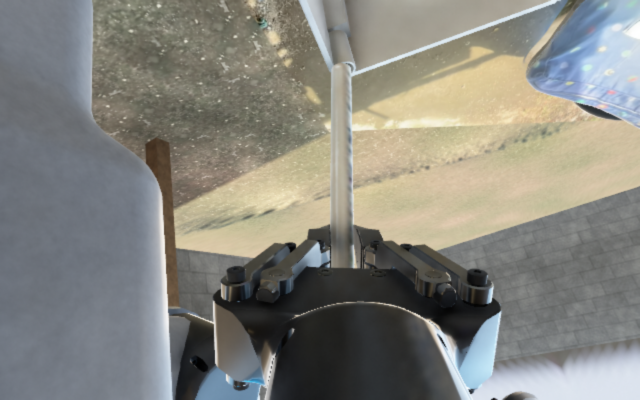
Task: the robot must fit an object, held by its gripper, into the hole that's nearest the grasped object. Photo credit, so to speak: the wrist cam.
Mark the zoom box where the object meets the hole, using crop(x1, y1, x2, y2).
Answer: crop(270, 40, 380, 150)
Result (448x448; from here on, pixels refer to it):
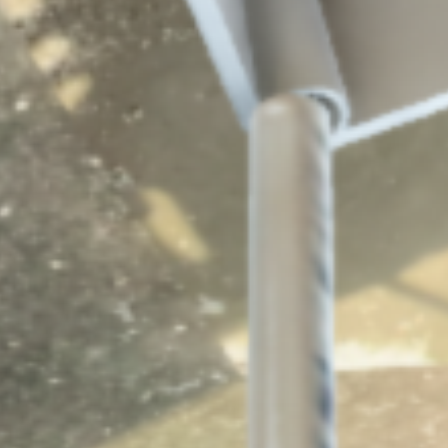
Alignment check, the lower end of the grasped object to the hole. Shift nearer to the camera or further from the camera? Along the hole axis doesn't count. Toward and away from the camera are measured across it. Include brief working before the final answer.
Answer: Leading end at (289, 120), hole at (300, 124)
Gap along the axis ≈ 3.4 mm
Pushed straight in, it lands at (285, 105)
Its miss has a component of 22.5 px nearer to the camera
Scale that way ≈ 3.65 px/mm
Offset = 22.5 / 3.65 = 6.2 mm
=> further
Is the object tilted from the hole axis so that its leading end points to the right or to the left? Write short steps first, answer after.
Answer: Leading end at (289, 120)
50 mm back along its center line: (290, 365)
If it were straight, that would be at (354, 359)
The difference has a component of 62.9 px to the left
At about 6.09 px/mm, that's 62.9 / 6.09 = 10.3 mm
Its rear end leans asin(10.3 / 50) = 12° that way, so its leading end points to the right
=> right
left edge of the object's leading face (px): (250, 126)
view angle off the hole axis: 52°
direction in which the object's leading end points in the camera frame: [0.02, -0.93, 0.36]
